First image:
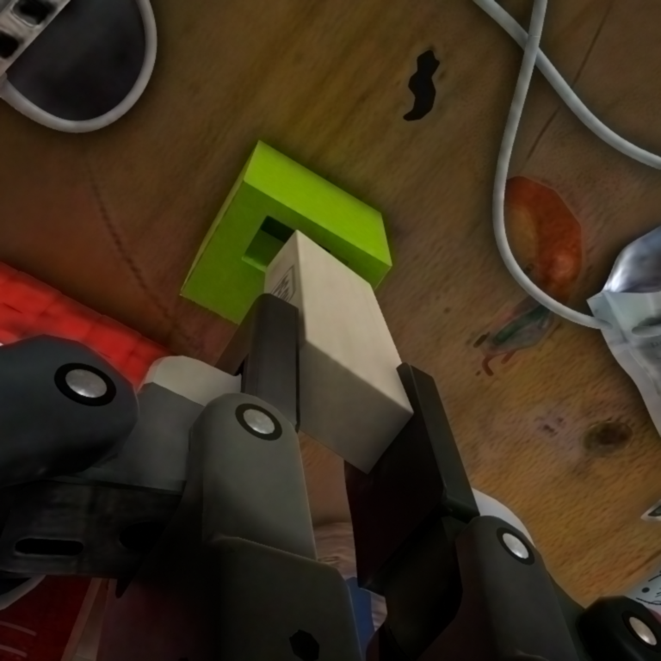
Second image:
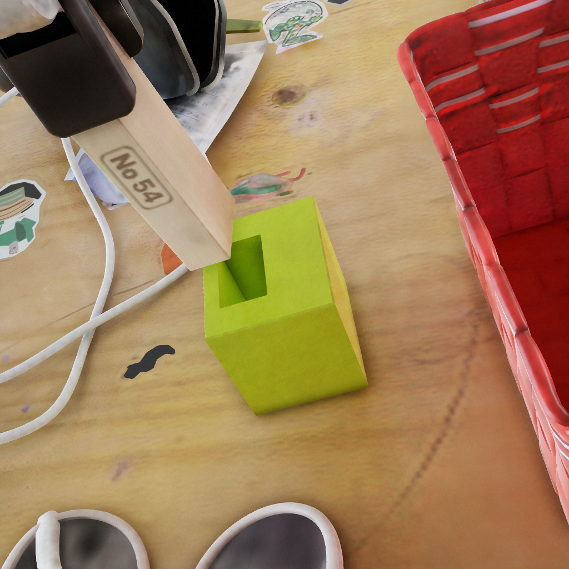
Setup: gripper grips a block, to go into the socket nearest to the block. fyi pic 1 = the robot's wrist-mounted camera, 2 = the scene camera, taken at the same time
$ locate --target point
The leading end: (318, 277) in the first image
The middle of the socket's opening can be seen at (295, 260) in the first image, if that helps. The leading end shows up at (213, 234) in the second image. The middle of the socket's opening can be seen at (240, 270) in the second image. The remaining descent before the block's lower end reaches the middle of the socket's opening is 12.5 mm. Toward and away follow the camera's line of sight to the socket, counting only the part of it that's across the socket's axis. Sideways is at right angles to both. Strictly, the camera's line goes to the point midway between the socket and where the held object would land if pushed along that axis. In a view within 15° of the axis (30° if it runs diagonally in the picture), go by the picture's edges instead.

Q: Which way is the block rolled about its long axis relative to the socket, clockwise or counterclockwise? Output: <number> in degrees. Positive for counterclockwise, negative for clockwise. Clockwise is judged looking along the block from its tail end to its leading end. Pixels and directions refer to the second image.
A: -7
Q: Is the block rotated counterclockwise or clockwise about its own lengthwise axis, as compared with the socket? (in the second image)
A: Clockwise
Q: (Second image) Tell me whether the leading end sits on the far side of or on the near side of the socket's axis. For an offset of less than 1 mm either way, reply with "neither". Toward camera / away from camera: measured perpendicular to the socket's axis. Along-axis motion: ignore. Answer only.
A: Far side
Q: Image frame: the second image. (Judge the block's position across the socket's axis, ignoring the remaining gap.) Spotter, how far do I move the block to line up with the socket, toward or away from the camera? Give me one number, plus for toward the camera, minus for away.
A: +6.3 mm
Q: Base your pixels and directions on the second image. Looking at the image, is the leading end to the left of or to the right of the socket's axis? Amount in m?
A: Left, 0.0022 m
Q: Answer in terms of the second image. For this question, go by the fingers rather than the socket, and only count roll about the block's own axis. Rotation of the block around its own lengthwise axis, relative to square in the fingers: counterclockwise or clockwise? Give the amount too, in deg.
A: Clockwise, 7°
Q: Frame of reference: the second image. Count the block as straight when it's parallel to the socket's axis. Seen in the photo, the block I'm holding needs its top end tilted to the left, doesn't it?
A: No
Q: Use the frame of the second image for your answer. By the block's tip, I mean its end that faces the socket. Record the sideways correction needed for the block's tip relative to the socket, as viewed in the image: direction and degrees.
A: Left, 8°
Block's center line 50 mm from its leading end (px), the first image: (331, 352)
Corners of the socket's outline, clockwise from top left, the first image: (267, 214), (349, 261), (321, 303), (240, 259)
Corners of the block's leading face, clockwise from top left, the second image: (197, 212), (235, 199), (231, 259), (190, 271)
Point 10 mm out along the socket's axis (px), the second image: (229, 248)
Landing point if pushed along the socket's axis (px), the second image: (228, 261)
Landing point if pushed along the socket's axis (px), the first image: (318, 258)
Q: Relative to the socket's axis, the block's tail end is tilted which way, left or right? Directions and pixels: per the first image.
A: Right
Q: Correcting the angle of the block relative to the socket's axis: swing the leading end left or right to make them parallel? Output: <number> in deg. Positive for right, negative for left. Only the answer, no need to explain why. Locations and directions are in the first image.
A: 3
